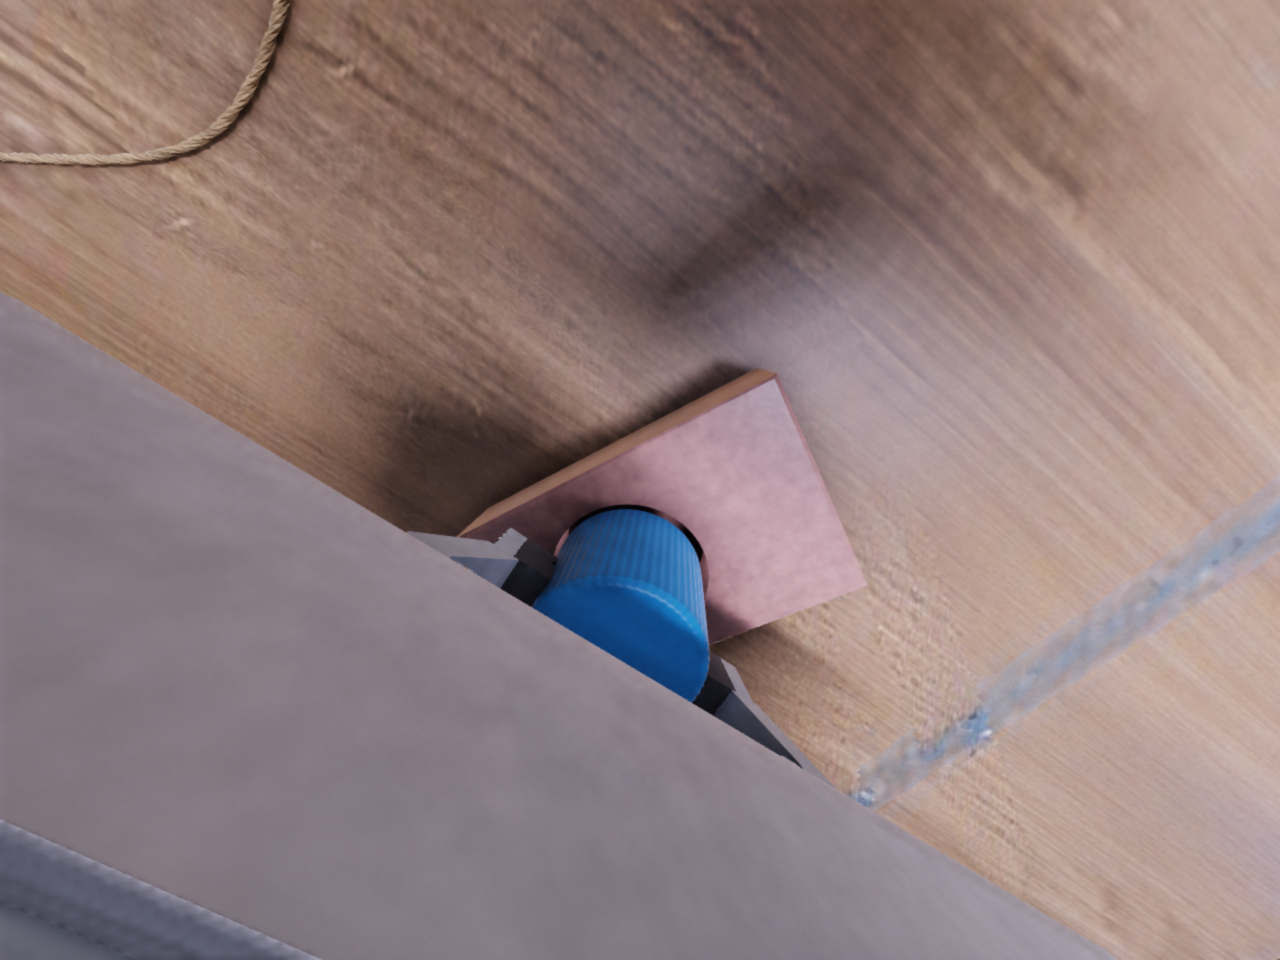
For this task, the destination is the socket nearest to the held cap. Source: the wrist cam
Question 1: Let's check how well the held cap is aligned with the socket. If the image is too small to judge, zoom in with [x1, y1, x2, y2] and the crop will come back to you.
[410, 450, 700, 740]
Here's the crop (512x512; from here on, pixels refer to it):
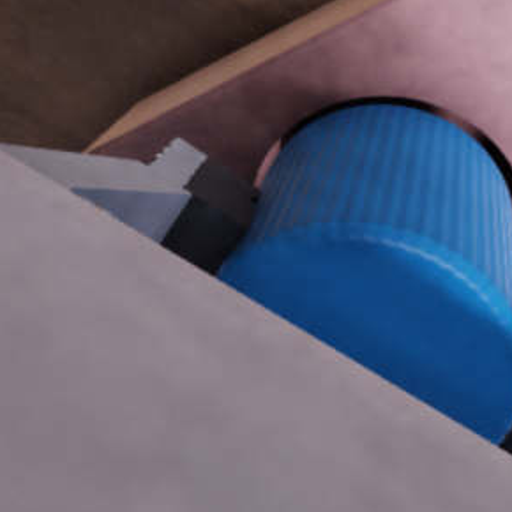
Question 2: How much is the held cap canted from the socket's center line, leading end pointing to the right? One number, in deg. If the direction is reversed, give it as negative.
0
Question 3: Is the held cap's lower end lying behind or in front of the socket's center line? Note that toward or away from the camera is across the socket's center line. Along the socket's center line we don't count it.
In front
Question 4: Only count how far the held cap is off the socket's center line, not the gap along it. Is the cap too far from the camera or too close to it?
Too close to the camera, by 1.9 mm.
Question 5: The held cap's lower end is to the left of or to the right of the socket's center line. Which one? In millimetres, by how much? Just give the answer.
Left, 0.5 mm
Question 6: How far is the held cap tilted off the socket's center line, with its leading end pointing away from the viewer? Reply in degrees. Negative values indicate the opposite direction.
0
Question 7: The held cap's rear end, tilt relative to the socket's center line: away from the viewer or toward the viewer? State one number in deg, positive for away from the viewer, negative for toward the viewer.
0
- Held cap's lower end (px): (385, 221)
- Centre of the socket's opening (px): (387, 224)
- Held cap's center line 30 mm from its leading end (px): (360, 354)
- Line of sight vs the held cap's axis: 33 deg
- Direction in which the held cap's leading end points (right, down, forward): [0.07, -0.33, 0.94]
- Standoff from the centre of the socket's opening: 2.1 mm
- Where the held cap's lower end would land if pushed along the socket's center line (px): (386, 214)
